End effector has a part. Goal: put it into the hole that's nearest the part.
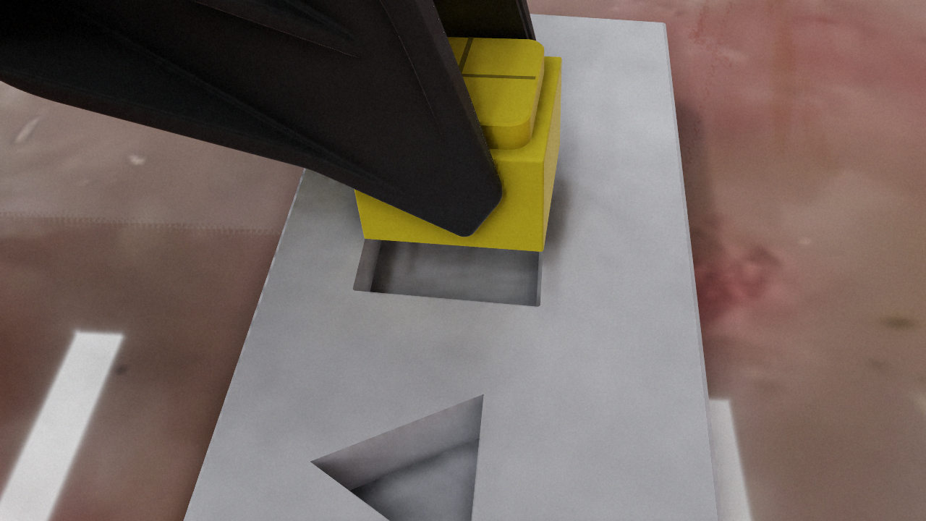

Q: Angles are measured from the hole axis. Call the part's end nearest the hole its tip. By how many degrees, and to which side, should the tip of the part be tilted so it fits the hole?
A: 4° to the left
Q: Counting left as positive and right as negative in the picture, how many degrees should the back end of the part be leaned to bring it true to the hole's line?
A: -4°
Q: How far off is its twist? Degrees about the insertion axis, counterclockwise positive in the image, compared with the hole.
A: -4
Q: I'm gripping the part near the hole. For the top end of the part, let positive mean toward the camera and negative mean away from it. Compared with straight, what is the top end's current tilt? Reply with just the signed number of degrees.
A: -6
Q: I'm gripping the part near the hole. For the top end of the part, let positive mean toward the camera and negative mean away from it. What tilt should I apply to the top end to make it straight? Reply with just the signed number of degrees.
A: 6
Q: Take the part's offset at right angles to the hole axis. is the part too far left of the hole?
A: no
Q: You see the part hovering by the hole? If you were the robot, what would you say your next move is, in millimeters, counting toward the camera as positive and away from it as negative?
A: +4 mm
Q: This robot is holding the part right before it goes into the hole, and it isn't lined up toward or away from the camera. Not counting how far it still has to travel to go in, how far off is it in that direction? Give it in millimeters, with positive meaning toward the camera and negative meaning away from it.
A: -4 mm
